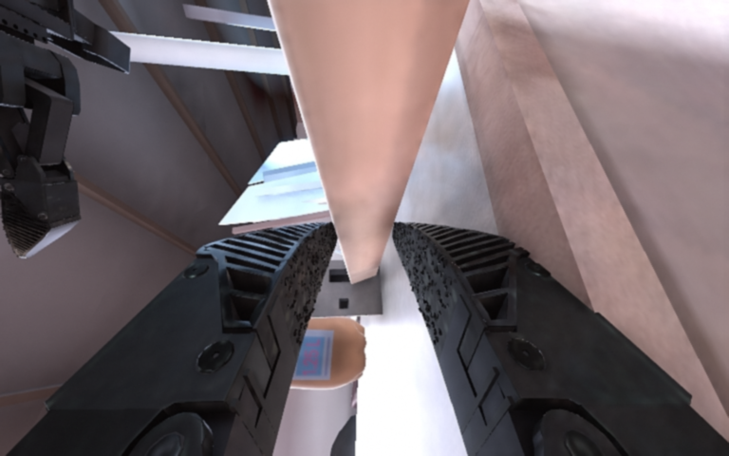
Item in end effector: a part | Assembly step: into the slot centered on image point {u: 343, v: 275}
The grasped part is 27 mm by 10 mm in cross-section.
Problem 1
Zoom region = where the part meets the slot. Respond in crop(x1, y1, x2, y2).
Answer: crop(300, 220, 420, 340)
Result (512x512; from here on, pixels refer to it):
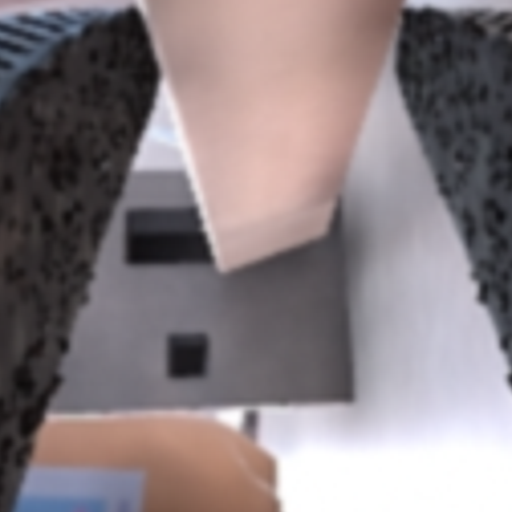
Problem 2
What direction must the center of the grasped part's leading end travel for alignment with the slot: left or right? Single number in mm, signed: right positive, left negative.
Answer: -18.7
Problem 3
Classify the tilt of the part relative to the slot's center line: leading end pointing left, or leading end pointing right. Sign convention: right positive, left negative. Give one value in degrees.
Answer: 6
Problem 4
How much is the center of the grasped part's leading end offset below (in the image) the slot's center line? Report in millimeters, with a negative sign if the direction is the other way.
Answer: 0.6
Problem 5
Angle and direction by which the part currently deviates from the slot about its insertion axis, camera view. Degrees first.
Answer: 18° counterclockwise
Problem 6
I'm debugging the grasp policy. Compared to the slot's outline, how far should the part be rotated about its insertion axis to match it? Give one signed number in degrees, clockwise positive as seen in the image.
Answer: 18°
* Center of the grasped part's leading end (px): (267, 233)
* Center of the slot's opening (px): (187, 235)
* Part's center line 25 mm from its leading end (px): (267, 212)
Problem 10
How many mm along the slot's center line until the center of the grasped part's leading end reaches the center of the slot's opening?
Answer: Unclear from nearly end-on: probably 0 to 18 mm. A side view would help.
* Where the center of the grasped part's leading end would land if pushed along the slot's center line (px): (264, 239)
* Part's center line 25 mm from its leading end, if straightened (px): (279, 211)
